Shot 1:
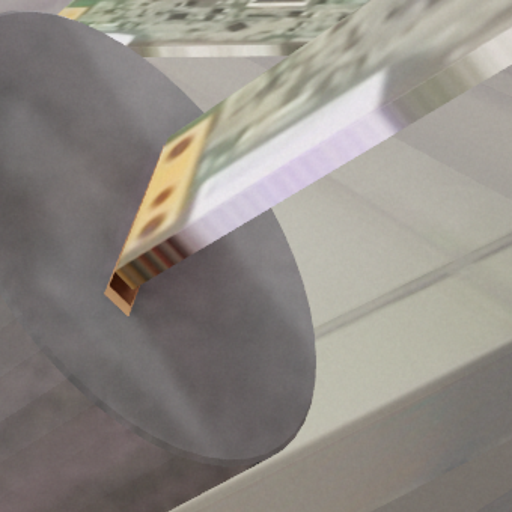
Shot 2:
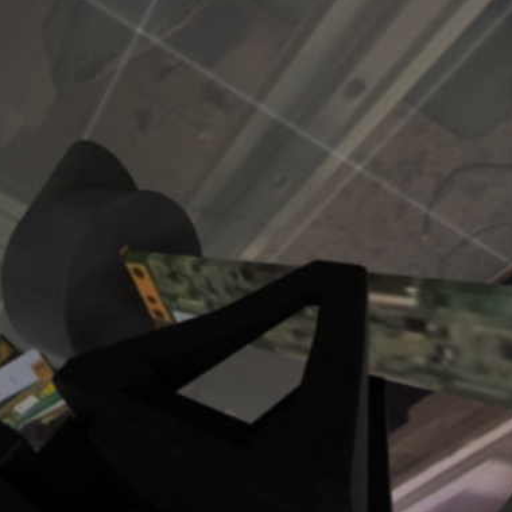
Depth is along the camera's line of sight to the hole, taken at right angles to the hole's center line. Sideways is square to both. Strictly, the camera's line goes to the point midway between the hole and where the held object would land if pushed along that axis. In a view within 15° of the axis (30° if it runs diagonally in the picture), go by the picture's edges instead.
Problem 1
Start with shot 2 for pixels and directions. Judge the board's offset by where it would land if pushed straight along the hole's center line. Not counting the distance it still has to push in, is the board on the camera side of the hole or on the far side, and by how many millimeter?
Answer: On the camera side, 1.9 mm.
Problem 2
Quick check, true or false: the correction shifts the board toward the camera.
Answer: False
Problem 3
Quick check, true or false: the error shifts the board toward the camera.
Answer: True
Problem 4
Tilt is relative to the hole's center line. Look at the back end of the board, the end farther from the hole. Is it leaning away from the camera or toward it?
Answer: Away
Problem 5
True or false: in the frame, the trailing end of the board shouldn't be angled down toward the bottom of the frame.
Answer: False
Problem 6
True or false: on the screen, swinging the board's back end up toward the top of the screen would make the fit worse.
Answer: True
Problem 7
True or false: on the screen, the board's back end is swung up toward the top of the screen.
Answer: True
